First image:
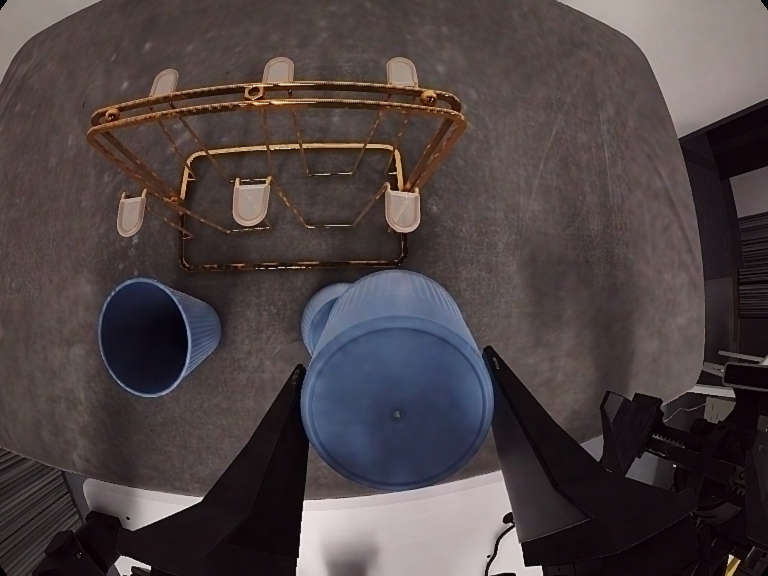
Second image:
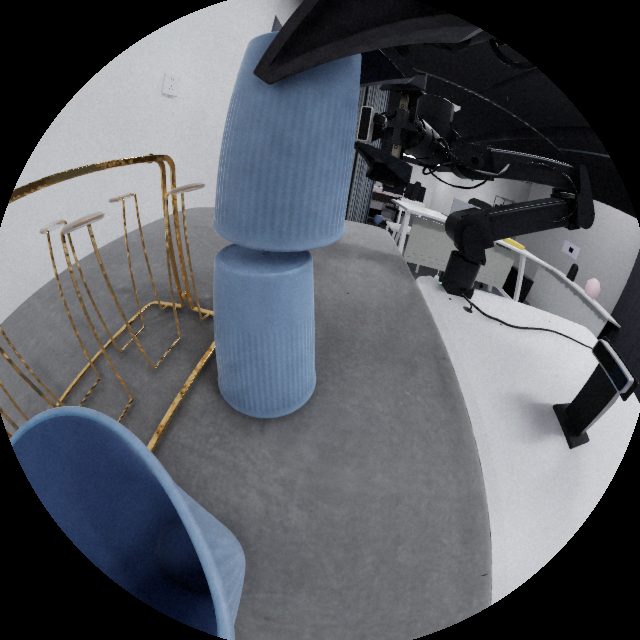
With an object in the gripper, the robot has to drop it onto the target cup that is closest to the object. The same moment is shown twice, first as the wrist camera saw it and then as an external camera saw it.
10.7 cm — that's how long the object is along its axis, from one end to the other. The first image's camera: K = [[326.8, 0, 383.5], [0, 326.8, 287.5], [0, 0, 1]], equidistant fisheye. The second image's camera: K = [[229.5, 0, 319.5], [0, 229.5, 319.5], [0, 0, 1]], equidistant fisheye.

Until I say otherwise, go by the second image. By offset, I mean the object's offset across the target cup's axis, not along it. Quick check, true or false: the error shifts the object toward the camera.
False

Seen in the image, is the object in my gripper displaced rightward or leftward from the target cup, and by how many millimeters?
Rightward, 9 mm

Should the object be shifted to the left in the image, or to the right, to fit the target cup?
It should be shifted to the left.

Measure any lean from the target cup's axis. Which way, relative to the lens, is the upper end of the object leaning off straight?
Toward the lens

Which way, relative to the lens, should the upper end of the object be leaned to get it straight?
Away from the lens
